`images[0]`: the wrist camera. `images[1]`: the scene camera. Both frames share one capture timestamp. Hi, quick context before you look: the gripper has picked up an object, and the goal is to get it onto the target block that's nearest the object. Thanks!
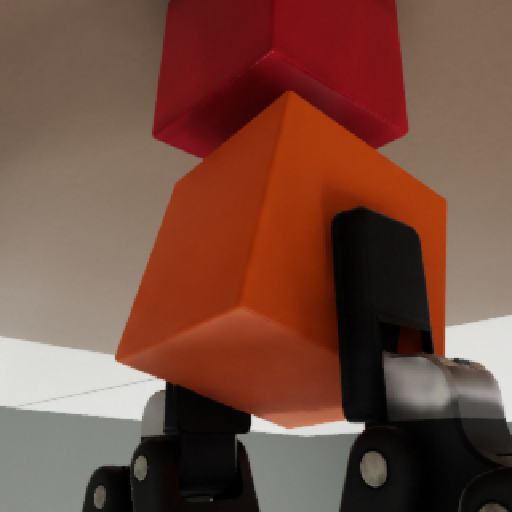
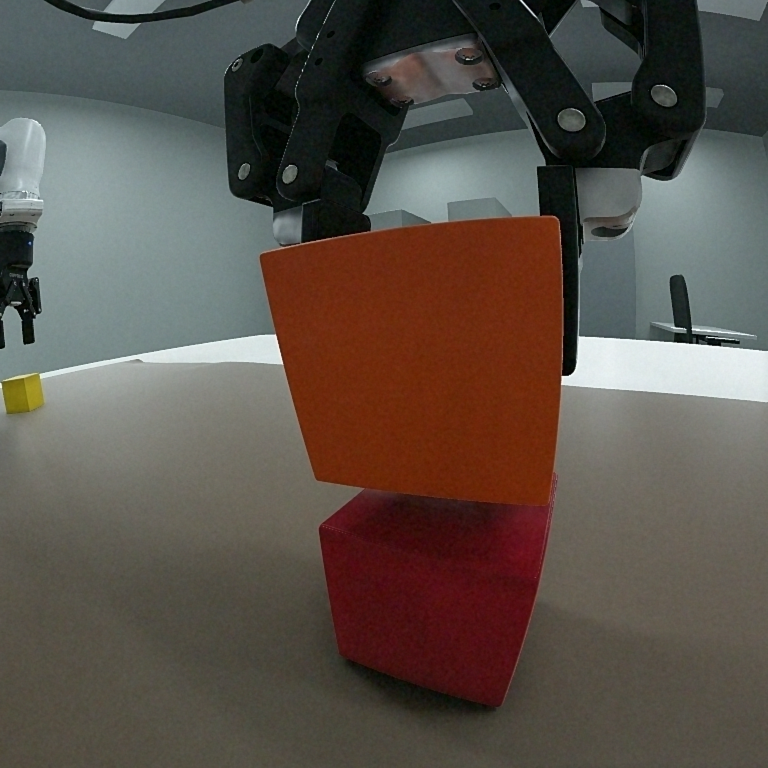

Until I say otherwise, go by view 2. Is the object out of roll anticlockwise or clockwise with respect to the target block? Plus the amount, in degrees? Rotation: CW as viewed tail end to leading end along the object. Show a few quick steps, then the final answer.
Across its leading end, its midline runs from (359, 426) to (548, 436)
Matched to the target block, that would run from (363, 421) to (548, 442)
So it's rolled about 6° anticlockwise
Answer: Anticlockwise, 6°

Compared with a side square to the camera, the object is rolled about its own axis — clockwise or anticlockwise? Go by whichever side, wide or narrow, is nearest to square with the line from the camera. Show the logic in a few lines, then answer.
Across its leading end, its midline runs from (359, 426) to (548, 436)
Square to the camera, that would run from (352, 438) to (545, 423)
So it's rolled about 15° clockwise
Answer: Clockwise

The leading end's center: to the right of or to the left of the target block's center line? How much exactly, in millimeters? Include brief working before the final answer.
Leading end at (448, 432), target block at (455, 498)
Gap along the axis ≈ 15.0 mm
Pushed straight on, it lands at (447, 485)
Its miss has a component of 7.7 px to the left
Scale that way ≈ 3.94 px/mm
Offset = 7.7 / 3.94 = 2.0 mm
Answer: Left, 2.0 mm

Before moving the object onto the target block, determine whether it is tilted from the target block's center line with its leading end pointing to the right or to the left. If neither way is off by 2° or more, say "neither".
Right

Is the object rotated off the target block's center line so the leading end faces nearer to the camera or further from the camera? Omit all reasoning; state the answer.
Further

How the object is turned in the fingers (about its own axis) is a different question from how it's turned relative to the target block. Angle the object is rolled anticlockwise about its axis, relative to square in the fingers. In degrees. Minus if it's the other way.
8

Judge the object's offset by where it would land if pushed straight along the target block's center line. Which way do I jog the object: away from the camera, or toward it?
toward

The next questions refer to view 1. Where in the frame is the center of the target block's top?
(279, 137)

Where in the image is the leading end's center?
(305, 190)

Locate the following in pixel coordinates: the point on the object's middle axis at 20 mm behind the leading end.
(292, 258)

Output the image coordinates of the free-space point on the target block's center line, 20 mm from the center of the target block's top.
(278, 206)

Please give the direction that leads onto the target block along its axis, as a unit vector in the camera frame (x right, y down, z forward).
[0.01, -0.90, 0.44]

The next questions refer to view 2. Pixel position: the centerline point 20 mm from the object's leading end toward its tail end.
(442, 356)

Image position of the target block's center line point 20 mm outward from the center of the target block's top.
(457, 420)

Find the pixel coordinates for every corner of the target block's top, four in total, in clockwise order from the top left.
(314, 525), (406, 450), (559, 469), (541, 579)

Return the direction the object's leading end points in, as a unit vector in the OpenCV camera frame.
[0.14, 0.91, 0.39]

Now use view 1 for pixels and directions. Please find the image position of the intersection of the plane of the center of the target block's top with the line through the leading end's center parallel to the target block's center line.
(304, 139)
